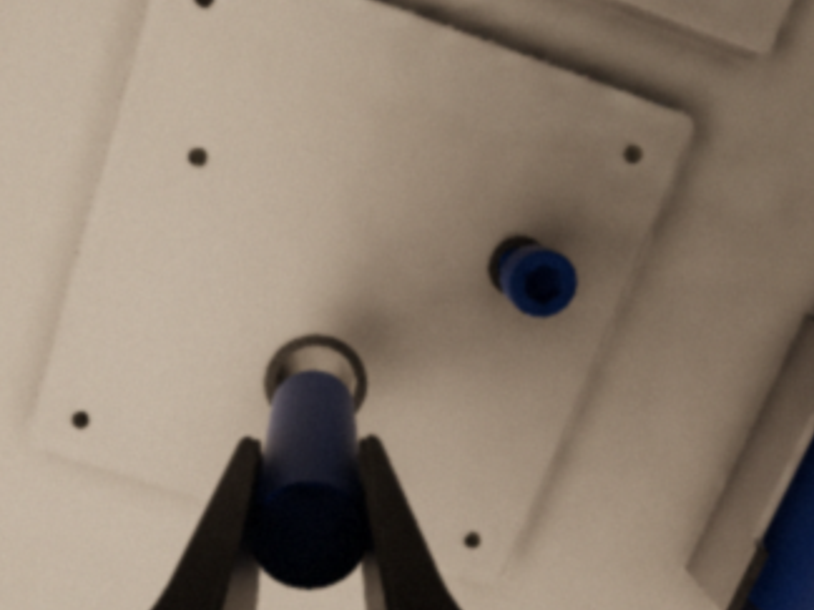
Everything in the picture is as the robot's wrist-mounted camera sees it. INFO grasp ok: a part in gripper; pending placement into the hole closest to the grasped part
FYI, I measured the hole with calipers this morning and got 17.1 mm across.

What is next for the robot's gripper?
Shift the part 0.6 mm right. Then guide it straight in.
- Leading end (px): (312, 408)
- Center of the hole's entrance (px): (315, 384)
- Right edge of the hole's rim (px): (356, 384)
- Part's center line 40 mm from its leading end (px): (309, 505)
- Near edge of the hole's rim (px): (316, 345)
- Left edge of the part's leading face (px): (271, 408)
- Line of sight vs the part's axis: 20°
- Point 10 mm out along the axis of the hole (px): (316, 399)
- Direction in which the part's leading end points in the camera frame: [-0.01, -0.23, 0.97]
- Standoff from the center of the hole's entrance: 15.6 mm
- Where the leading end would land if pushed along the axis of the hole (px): (313, 384)
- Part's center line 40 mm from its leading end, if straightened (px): (312, 501)
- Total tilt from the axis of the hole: 1°
